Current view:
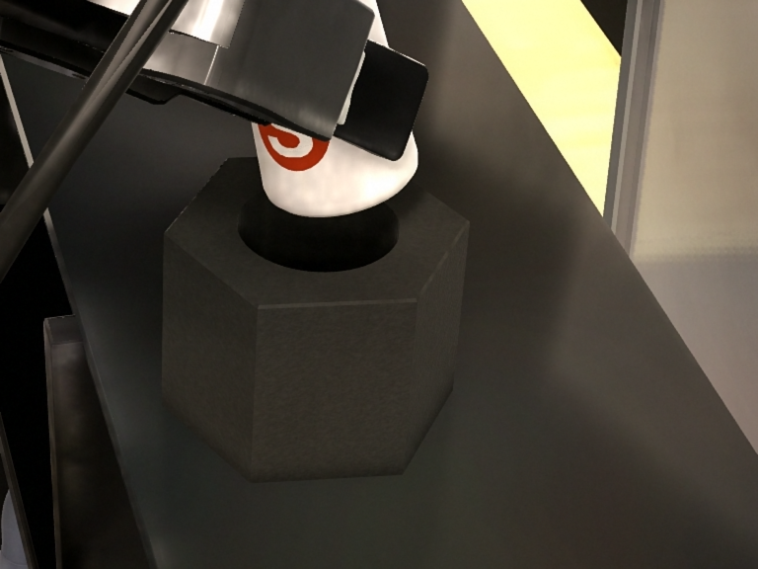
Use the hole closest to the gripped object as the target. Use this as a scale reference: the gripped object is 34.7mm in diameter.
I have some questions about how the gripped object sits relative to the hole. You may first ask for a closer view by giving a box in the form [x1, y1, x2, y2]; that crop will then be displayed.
[150, 20, 560, 430]
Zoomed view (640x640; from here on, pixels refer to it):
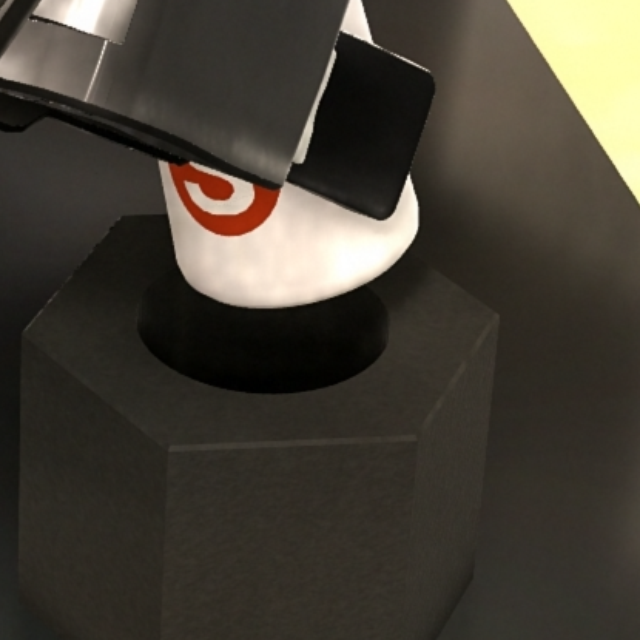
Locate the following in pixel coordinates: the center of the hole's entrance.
(263, 320)
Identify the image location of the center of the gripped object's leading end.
(302, 254)
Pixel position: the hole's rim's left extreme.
(135, 313)
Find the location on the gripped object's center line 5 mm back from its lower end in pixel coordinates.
(295, 223)
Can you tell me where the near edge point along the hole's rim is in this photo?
(258, 393)
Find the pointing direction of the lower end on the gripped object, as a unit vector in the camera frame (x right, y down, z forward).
[0.19, 0.84, 0.50]
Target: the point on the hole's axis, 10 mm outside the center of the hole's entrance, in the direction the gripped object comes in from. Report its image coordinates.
(266, 261)
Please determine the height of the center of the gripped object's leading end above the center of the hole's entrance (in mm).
9.7 mm
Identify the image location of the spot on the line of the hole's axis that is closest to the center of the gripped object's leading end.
(266, 263)
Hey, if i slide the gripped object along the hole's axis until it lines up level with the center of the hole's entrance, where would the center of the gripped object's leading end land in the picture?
(298, 311)
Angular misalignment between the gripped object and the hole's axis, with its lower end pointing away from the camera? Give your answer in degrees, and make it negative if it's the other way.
-4
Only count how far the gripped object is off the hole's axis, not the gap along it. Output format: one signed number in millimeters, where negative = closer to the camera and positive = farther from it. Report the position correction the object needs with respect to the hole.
-2.9
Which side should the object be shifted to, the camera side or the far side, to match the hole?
The camera side, 2.9 mm.
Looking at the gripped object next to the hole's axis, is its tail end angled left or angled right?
left
